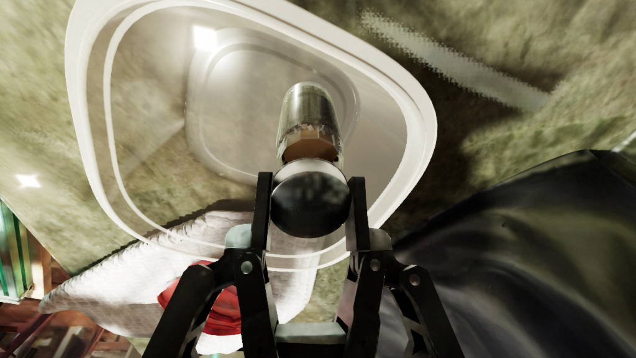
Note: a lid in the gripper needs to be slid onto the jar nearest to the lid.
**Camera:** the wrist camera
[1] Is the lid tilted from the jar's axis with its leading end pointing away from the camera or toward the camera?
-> Away
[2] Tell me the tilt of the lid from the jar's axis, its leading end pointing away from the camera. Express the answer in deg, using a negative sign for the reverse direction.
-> 9
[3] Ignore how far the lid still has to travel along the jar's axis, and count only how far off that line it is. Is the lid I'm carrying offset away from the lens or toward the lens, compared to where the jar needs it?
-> It's offset away from the lens.
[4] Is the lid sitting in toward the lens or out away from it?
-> out
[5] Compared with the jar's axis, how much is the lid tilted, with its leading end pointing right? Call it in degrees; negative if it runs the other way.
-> -2
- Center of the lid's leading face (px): (309, 192)
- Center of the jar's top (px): (310, 165)
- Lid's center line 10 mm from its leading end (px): (309, 203)
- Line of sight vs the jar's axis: 37 degrees
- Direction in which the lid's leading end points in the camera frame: [-0.08, -0.51, 0.86]
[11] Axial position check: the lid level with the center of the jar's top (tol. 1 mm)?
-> No
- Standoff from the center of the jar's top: 7.9 mm
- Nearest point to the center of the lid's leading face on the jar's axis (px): (311, 174)
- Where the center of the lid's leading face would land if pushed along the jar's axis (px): (308, 183)
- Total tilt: 9 degrees
